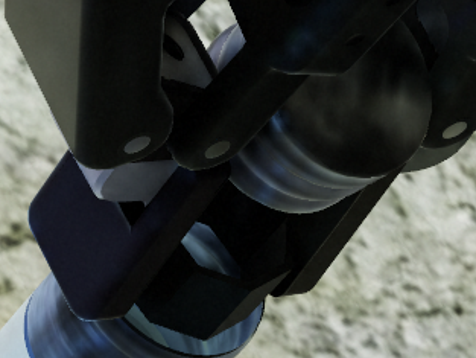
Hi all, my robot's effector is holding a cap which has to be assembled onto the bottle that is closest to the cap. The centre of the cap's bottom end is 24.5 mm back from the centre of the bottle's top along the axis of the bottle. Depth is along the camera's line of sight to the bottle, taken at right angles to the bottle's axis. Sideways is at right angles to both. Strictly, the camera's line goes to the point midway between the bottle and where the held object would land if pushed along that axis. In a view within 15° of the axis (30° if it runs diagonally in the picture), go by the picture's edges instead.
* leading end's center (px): (278, 117)
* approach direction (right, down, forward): [-0.48, 0.50, 0.72]
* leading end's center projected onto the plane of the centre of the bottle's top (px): (200, 205)

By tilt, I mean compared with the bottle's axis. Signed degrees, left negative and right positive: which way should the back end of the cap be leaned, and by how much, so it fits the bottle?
-11.6°

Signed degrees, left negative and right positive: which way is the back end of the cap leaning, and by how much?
+11.6°
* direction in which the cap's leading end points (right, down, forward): [-0.57, 0.29, 0.77]

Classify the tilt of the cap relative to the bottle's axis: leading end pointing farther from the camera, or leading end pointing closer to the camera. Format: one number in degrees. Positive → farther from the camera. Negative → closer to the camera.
6.6
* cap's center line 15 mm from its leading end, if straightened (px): (327, 61)

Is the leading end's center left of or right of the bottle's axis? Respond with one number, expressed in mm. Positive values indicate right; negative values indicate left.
-4.3

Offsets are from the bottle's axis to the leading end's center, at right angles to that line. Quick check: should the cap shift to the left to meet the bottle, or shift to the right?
It should shift to the right.
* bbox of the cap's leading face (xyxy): [191, 20, 362, 215]
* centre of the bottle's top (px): (226, 219)
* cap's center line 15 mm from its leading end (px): (336, 83)
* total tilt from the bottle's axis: 13.3°
